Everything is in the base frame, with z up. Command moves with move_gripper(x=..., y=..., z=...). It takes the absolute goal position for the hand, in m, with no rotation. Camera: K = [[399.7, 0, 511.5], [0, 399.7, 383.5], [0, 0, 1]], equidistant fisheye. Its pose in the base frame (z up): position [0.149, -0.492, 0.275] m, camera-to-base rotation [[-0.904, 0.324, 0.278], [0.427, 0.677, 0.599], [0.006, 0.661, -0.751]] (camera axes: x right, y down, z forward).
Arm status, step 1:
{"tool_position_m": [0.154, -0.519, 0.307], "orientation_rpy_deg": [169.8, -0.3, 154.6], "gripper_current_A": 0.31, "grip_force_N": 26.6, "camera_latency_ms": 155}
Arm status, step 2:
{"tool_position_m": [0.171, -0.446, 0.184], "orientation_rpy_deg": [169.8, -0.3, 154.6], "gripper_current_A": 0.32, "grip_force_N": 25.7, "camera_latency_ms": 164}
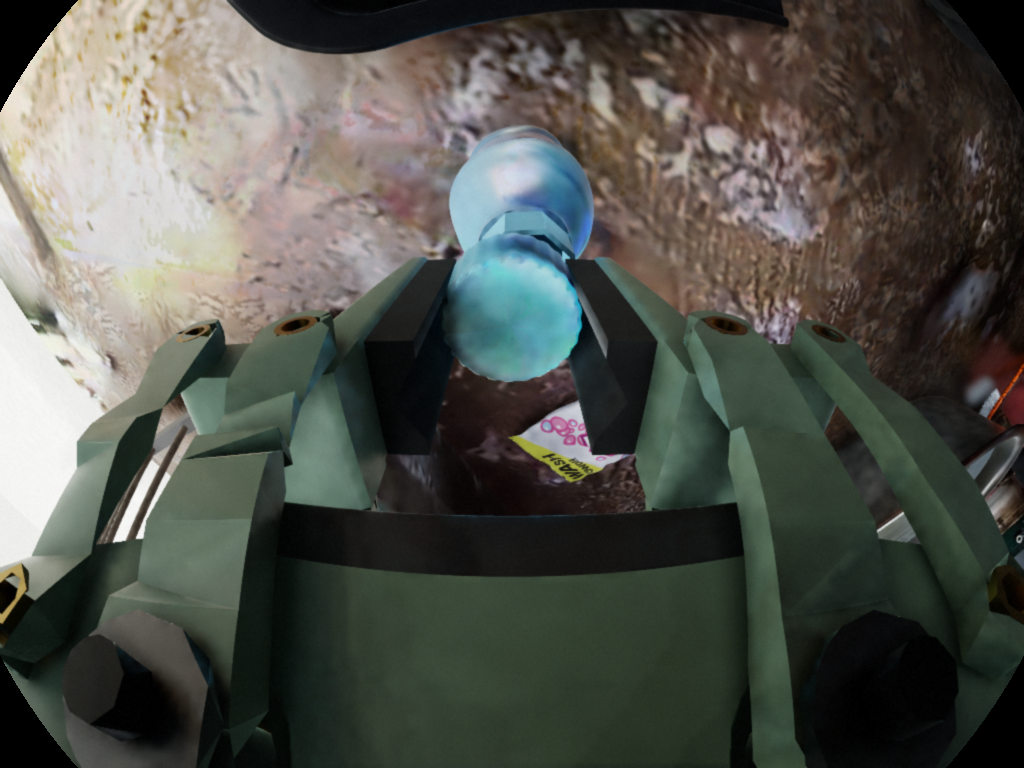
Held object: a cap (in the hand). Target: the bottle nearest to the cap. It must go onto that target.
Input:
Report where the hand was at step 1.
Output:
[0.154, -0.519, 0.307]
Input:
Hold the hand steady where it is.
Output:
move_gripper(x=0.171, y=-0.446, z=0.184)
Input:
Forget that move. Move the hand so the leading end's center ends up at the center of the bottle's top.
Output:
move_gripper(x=0.166, y=-0.447, z=0.180)
